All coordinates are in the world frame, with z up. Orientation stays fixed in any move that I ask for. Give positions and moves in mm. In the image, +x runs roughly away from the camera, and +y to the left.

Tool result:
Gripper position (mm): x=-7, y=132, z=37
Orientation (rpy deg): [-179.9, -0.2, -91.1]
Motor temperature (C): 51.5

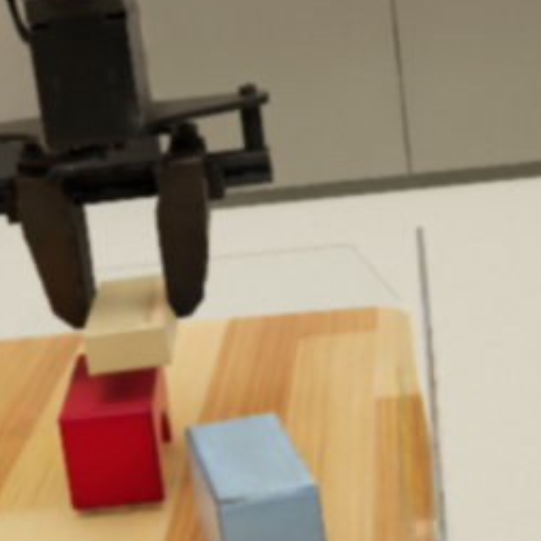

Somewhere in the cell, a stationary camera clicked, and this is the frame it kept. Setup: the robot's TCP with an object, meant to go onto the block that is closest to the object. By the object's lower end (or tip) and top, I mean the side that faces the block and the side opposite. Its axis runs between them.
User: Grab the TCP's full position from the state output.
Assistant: x=-7, y=132, z=37
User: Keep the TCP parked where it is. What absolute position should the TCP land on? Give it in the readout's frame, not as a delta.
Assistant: x=-7, y=132, z=37
